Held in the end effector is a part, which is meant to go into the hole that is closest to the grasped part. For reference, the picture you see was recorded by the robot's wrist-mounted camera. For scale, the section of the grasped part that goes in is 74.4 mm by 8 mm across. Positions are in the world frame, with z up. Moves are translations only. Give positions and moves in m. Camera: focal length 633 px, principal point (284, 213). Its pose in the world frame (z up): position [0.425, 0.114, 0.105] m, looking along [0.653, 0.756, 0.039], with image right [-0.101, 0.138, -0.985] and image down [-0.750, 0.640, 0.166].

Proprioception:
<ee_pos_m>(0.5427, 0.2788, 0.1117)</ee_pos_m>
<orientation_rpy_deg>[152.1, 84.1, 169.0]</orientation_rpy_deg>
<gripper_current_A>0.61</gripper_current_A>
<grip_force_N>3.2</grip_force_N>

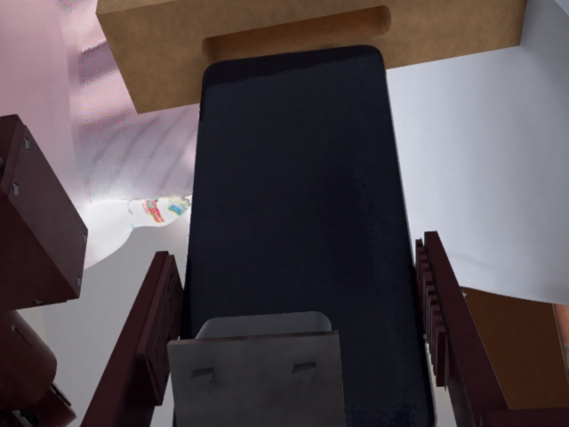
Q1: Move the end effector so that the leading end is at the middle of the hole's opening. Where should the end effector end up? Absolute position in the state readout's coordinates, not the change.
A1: (0.5531, 0.2763, 0.1081)

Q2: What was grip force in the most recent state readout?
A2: 3.2 N
